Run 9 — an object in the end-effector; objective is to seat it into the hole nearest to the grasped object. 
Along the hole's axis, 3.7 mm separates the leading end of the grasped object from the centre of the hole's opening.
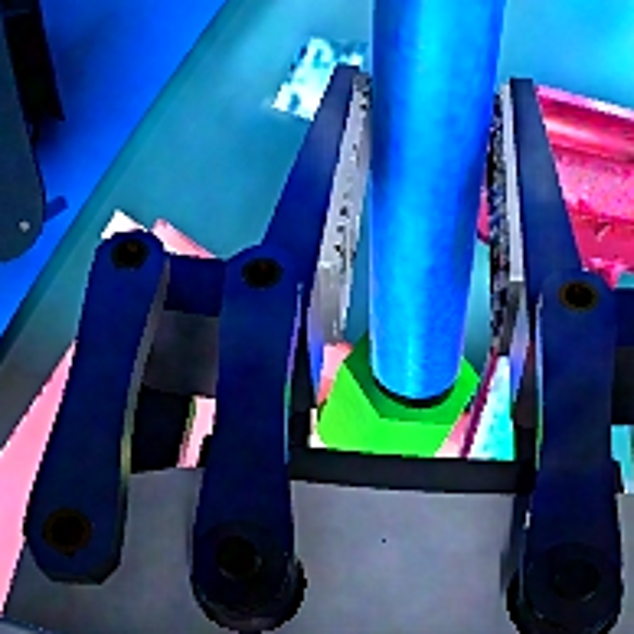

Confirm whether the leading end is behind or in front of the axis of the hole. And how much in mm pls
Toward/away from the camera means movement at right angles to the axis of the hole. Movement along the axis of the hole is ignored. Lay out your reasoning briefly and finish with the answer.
Leading end at x=415, y=365, hole at x=412, y=371
Gap along the axis ≈ 3.7 mm
Pushed straight in, it lands at x=412, y=372
Its miss has a component of 1.0 px toward the viewer
Scale that way ≈ 2.7 px/mm
Offset = 1.0 / 2.7 = 0.4 mm
Answer: 0.4 mm in front
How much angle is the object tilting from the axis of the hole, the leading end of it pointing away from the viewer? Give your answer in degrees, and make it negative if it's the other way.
6
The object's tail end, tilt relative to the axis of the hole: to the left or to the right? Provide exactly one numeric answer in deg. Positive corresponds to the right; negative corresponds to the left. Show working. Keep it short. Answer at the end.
Leading end at x=415, y=365
50 mm back along its center line: x=422, y=246
If it were straight, that would be at x=472, y=250
The difference has a component of 46.5 px to the left
At about 4.22 px/mm, that's 46.5 / 4.22 = 11.0 mm
Its tail end leans asin(11.0 / 50) = 13° that way, so its leading end points to the right
Answer: -13
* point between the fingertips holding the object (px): x=430, y=124
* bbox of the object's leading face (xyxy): [373, 332, 458, 400]
